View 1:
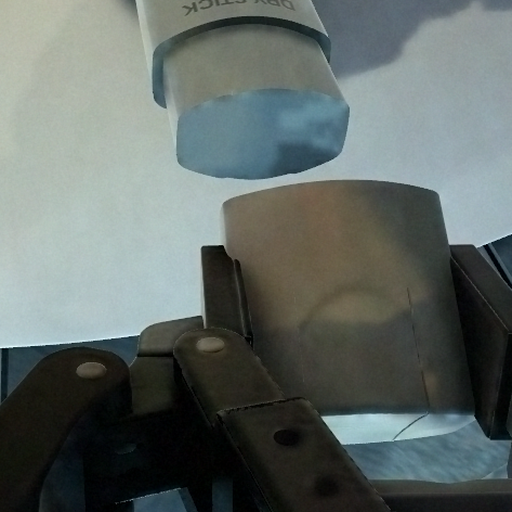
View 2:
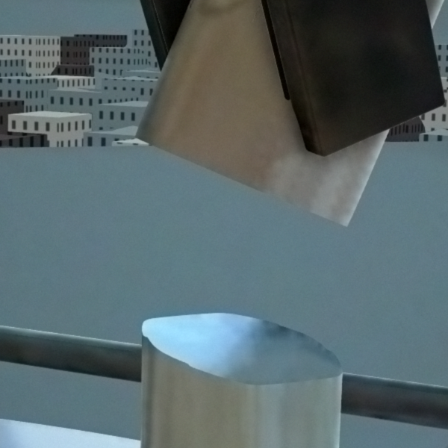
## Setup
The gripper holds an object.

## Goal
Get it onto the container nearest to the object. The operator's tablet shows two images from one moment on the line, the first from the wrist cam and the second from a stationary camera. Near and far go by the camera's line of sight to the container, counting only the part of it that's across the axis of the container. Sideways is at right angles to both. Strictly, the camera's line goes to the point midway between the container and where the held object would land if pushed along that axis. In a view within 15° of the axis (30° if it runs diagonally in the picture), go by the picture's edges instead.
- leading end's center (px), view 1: [325, 213]
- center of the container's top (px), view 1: [262, 136]
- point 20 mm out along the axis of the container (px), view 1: [281, 193]
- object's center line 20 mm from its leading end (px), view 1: [336, 303]
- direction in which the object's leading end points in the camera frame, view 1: [-0.03, -0.91, 0.41]
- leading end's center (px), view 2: [233, 180]
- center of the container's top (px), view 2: [236, 342]
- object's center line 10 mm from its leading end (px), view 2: [258, 121]
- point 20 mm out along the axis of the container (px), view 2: [240, 213]
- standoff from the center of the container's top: 23.7 mm
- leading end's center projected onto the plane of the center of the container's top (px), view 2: [230, 327]
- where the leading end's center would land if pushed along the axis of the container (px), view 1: [299, 145]

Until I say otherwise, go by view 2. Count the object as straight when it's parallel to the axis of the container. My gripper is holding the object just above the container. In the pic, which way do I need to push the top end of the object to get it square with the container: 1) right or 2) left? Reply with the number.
2

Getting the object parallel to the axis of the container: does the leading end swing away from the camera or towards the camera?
away

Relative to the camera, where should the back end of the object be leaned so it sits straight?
Toward the camera

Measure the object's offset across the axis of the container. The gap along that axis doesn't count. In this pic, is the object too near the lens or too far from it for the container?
Too far

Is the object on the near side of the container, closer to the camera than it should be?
No

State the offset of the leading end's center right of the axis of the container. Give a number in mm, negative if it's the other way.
-1.1

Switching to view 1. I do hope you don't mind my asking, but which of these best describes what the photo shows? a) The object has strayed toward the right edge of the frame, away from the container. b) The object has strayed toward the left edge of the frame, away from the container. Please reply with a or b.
a

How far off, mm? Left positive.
-7.2 mm
